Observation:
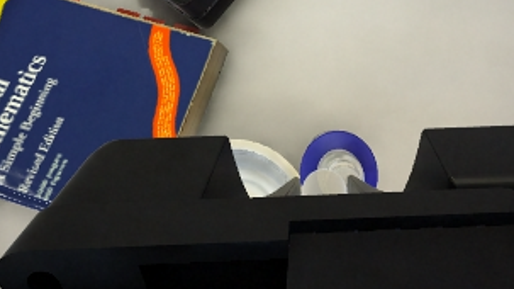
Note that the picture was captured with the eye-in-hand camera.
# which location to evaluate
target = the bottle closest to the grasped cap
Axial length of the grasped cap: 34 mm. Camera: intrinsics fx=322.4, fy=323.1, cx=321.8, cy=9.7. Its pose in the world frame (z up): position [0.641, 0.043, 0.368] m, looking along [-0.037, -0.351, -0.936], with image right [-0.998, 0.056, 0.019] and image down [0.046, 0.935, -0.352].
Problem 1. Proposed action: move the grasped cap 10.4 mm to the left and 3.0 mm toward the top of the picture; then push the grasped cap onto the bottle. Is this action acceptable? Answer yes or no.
No. That move goes the wrong way. Tilt the grasped cap's rear end 14° toward the top of the picture, pivoting on its leading end. Move the grasped cap 10.4 mm to the right and 3.0 mm toward the top of the picture. Then push it straight on.
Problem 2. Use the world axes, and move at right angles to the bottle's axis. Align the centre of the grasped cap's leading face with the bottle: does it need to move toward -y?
Yes
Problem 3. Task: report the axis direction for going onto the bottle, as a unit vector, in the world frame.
[0.00, 0.00, -1.00]
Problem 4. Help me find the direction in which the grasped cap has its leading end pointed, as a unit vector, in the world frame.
[-0.02, -0.23, -0.97]
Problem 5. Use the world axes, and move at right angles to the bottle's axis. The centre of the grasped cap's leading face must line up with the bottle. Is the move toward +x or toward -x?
-x
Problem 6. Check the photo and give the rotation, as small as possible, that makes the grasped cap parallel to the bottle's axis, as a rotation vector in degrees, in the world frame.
[14, -1, 0]
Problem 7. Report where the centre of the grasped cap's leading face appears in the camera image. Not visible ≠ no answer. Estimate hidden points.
(324, 192)
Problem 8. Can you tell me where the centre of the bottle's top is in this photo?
(344, 184)
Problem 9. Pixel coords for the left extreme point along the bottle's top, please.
(327, 185)
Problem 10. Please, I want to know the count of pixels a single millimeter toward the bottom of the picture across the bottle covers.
2.3
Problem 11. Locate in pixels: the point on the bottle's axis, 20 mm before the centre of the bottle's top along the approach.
(348, 191)
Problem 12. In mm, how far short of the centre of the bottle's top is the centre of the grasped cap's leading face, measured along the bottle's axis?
Hard to tell from nearly end-on: roughly 0 to 10 mm. A side view would settle it.
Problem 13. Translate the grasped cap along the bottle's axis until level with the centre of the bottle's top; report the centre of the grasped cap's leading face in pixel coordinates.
(324, 191)
